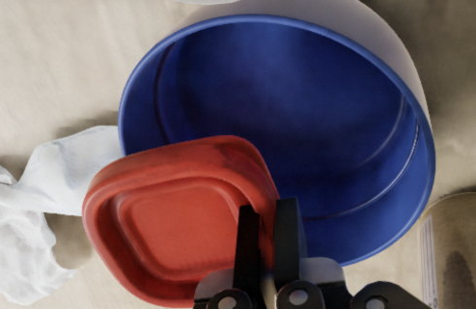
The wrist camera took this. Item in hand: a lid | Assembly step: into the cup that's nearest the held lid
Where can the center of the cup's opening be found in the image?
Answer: [264, 167]

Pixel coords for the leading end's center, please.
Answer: [193, 220]

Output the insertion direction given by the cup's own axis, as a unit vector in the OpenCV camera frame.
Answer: [0.25, -0.61, 0.75]

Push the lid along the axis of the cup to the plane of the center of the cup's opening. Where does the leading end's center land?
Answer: [202, 198]

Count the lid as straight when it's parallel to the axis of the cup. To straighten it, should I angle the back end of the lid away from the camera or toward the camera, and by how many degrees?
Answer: Away from the camera, 7 degrees

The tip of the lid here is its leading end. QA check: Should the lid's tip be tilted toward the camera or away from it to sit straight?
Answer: The tip should be tilted 7° toward the camera.

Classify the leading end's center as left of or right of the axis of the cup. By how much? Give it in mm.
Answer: Left, 16.3 mm

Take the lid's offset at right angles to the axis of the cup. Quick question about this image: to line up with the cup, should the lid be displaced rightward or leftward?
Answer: It should be displaced rightward.

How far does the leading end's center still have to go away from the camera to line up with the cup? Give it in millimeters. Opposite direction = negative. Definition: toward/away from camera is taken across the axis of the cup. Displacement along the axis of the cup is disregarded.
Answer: -25.6

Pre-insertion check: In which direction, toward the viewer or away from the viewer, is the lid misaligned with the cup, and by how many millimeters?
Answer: Away from the viewer, 25.6 mm

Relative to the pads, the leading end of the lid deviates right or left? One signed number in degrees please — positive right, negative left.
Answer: 1

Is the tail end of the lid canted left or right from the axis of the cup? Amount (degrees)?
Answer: Right, 9 degrees
